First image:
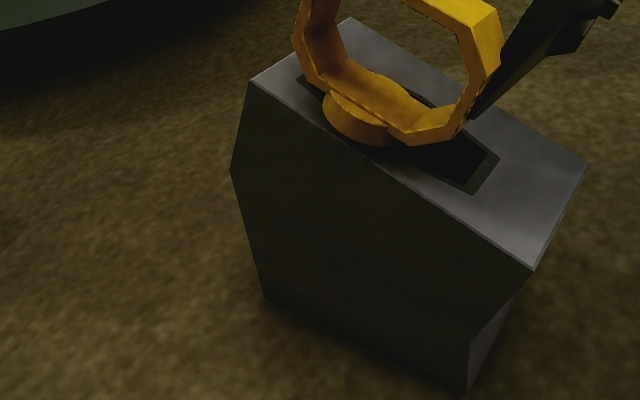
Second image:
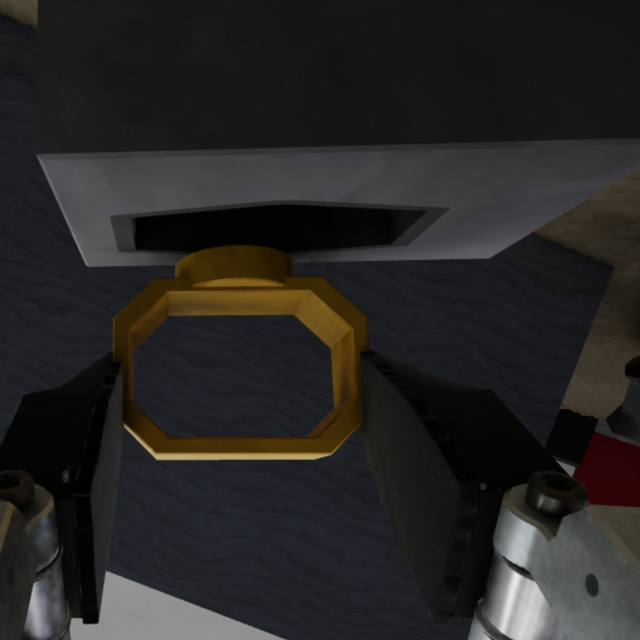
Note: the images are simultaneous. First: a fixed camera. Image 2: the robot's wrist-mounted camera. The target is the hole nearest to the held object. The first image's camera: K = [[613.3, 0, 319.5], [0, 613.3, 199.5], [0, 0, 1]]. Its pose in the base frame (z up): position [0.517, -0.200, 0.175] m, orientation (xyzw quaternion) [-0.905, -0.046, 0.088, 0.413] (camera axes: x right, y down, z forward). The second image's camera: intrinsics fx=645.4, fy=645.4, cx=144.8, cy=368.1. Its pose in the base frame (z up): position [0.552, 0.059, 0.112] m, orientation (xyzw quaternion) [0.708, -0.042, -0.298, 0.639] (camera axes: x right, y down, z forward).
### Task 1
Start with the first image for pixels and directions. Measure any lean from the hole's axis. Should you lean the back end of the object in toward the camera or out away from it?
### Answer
toward
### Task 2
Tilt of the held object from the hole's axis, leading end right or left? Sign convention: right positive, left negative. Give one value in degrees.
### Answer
-1
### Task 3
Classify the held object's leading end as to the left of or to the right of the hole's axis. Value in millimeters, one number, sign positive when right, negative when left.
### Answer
-9
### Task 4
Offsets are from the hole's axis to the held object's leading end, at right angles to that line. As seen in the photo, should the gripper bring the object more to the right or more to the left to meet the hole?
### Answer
It should bring it more to the right.
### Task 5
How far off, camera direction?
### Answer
10 mm too close to the camera.
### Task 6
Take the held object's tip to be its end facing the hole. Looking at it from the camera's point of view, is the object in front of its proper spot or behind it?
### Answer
front
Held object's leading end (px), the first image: (365, 117)
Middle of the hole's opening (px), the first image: (398, 119)
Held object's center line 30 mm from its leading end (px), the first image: (408, 18)
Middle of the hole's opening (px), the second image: (269, 232)
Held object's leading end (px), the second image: (233, 266)
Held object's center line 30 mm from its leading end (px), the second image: (237, 411)
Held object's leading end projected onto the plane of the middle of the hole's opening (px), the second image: (233, 251)
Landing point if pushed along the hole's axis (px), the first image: (361, 126)
